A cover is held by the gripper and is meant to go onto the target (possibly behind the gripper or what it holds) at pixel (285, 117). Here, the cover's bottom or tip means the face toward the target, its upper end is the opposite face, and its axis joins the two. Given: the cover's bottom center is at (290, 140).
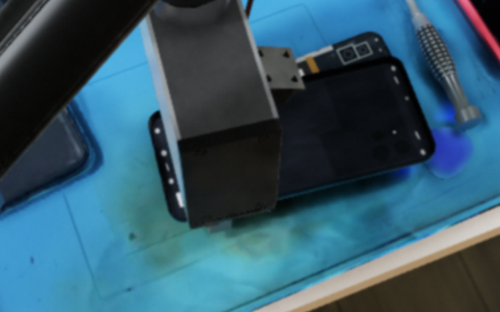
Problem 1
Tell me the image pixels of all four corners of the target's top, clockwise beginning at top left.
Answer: (144, 114), (377, 26), (428, 120), (185, 217)
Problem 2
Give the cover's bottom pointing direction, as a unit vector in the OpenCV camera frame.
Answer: [0.01, 0.50, 0.87]
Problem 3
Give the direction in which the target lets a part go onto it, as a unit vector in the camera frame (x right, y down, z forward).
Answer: [0.02, 0.44, 0.90]
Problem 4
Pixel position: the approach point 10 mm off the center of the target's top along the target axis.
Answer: (285, 110)
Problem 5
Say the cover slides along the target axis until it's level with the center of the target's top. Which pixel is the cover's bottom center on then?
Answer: (290, 146)
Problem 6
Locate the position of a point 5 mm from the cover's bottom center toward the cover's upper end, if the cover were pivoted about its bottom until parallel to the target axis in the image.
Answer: (290, 137)
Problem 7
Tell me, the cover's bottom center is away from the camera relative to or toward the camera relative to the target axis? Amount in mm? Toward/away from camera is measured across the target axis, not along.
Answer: toward, 20 mm
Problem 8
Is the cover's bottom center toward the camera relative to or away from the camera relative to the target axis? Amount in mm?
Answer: toward, 20 mm
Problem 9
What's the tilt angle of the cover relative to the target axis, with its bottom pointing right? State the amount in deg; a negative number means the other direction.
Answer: -1
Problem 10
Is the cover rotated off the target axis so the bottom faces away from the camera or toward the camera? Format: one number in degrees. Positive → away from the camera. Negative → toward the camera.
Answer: -4
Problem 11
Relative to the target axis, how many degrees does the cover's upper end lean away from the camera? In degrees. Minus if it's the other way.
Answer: 4
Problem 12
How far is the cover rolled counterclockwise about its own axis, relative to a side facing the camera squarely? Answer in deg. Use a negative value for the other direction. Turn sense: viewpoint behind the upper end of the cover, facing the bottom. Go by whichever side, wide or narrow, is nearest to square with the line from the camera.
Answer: 17
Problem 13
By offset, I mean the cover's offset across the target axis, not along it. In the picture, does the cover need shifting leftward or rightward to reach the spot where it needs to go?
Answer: It needs shifting leftward.
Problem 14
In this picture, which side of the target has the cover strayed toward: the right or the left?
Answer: It has strayed toward the right.
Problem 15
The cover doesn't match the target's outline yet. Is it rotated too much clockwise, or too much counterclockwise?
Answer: It's rotated too much clockwise.
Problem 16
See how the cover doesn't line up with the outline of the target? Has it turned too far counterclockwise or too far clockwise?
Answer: clockwise
